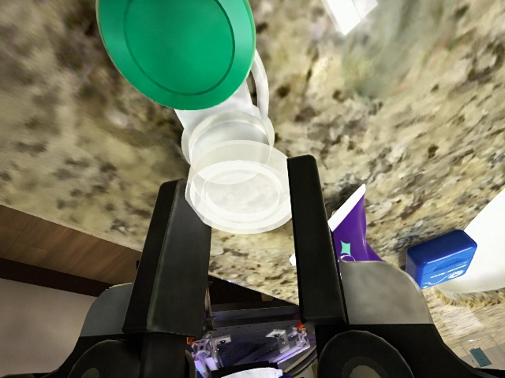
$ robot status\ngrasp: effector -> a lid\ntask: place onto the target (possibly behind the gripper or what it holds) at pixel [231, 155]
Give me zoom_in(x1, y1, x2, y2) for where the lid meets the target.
zoom_in(140, 70, 350, 280)
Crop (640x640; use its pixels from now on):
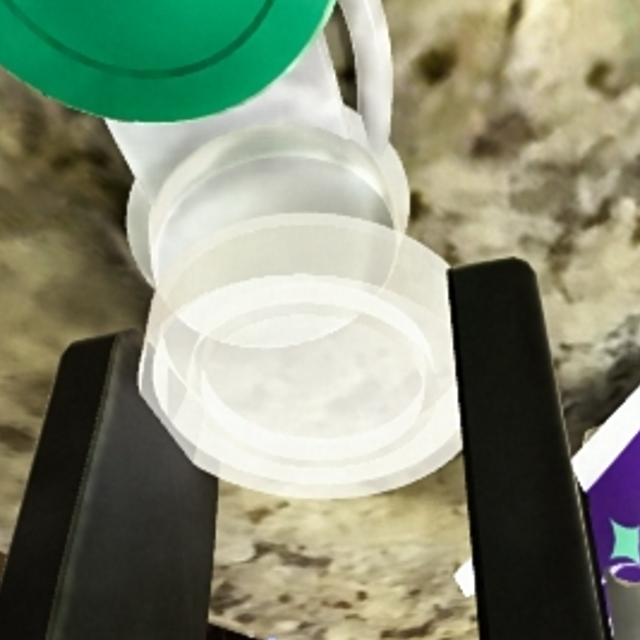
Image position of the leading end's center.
[316, 346]
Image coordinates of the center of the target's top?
[278, 259]
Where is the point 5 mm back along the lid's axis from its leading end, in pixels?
[313, 385]
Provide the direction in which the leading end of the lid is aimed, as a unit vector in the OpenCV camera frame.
[0.02, -0.73, 0.68]
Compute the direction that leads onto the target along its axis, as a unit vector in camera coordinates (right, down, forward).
[-0.18, -0.66, 0.73]
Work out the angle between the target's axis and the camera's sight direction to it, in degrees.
34
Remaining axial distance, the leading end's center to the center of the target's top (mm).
12 mm
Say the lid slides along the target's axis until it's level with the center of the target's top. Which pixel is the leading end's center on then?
[298, 273]
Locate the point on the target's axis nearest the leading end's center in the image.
[294, 332]
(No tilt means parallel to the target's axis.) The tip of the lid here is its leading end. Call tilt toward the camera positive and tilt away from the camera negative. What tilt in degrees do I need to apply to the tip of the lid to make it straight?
-3°
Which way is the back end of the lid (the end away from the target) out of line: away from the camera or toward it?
Away from the camera
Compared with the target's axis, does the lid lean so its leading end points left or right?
right
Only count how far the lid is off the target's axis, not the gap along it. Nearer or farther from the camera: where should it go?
nearer
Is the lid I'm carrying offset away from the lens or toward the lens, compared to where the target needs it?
It's offset away from the lens.
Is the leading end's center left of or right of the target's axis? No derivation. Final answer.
right
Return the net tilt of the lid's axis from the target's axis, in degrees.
13
